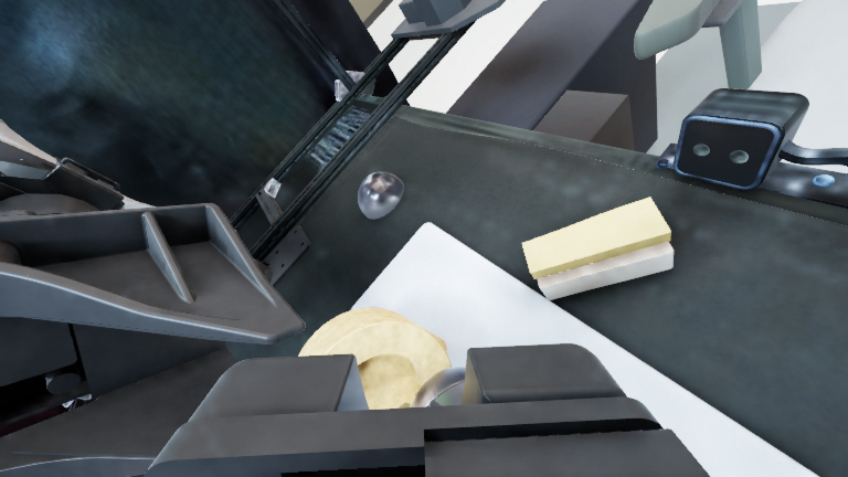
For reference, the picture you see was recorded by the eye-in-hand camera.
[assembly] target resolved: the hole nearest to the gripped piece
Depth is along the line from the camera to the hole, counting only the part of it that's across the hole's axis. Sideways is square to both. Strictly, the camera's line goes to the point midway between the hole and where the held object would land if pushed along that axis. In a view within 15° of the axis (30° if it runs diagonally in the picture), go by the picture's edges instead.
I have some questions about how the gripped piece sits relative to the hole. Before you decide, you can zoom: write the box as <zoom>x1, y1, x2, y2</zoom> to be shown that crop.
<zoom>290, 207, 560, 477</zoom>
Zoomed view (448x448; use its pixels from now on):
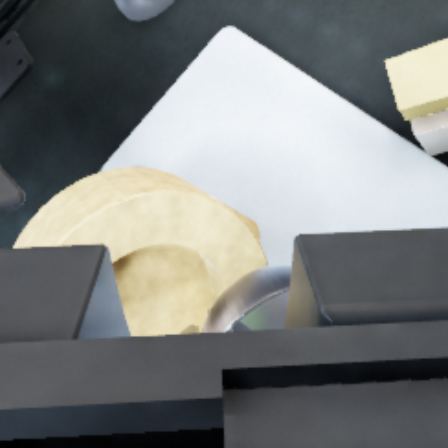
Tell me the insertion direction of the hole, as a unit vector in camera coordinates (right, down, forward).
[-0.44, -0.01, 0.90]
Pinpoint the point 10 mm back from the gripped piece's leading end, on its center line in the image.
(267, 322)
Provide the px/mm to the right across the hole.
3.5
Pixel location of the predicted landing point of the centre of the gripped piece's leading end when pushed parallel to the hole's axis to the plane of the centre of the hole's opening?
(237, 284)
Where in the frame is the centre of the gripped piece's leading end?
(254, 299)
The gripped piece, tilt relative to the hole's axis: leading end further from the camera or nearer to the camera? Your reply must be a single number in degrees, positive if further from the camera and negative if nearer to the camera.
-8
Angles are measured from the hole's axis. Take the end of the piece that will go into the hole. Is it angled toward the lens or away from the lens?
Toward the lens
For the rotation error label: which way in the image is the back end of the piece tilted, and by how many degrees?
Left, 14°
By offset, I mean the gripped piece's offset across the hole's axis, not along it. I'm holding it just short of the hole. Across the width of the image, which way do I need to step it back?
To the left.
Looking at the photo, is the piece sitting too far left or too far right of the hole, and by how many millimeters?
Too far right, 27.5 mm
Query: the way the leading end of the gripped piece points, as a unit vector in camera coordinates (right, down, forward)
[-0.33, -0.26, 0.91]
